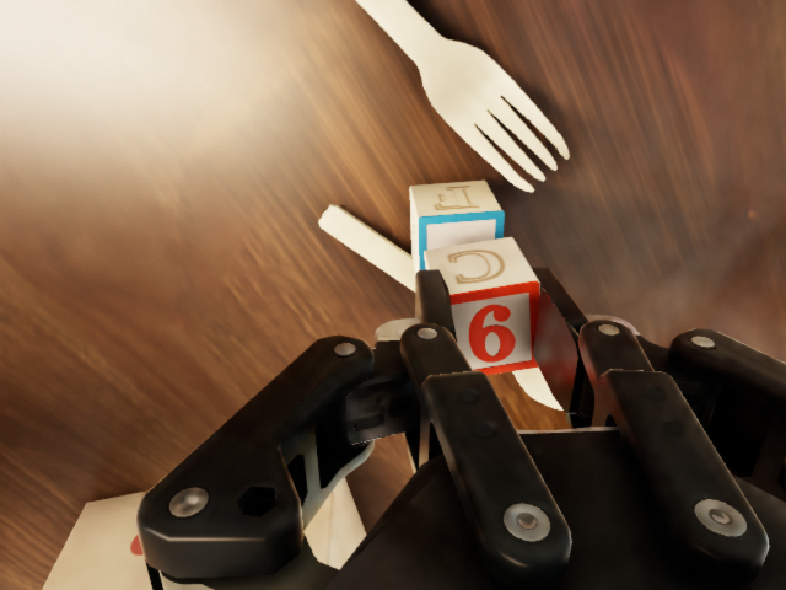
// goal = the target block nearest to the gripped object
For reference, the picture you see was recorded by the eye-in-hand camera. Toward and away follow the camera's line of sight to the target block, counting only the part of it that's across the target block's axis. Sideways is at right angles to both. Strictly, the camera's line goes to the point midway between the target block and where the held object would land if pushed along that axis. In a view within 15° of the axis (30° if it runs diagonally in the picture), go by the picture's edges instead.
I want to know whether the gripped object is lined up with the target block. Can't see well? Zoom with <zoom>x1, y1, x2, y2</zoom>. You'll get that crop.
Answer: <zoom>390, 190, 590, 390</zoom>
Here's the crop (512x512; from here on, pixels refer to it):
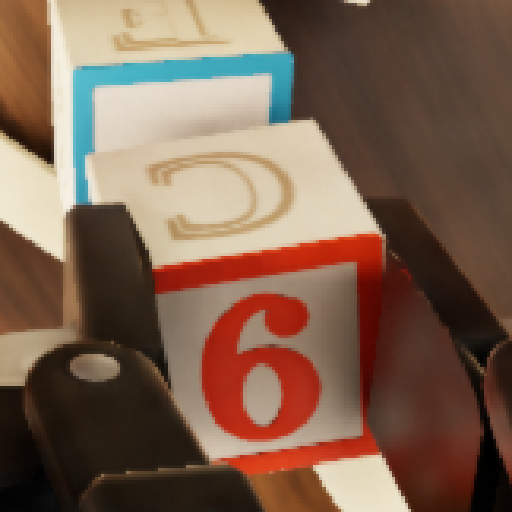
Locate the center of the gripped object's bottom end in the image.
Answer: (209, 237)
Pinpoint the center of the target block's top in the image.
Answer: (179, 161)
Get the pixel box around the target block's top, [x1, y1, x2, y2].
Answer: [64, 52, 294, 262]
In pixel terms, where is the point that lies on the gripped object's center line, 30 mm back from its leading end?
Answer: (250, 369)
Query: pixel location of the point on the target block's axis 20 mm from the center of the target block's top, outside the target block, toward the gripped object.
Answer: (204, 233)
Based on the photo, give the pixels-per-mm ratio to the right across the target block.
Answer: 7.6
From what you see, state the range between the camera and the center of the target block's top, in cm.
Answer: 19.5 cm
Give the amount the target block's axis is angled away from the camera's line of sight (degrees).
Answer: 27°
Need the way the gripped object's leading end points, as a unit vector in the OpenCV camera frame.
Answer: [-0.03, -0.50, 0.86]
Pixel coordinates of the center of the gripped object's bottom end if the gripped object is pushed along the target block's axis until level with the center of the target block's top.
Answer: (196, 199)
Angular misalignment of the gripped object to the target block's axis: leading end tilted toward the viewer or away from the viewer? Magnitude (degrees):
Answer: 0°
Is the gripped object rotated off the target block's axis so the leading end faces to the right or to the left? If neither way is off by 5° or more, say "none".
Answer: none
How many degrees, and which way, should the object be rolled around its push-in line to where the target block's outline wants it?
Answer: 5° clockwise.
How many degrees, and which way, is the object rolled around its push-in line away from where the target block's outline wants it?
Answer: 5° counterclockwise.
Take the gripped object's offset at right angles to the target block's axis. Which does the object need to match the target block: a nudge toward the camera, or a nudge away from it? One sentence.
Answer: It needs a nudge toward the camera.
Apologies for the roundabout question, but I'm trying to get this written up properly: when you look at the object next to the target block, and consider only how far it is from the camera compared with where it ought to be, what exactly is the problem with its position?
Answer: It's too far from the camera
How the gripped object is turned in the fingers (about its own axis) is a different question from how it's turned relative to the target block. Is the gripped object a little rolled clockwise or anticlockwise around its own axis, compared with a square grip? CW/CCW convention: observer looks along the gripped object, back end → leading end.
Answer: Anticlockwise
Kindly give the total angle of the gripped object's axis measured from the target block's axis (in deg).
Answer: 1°
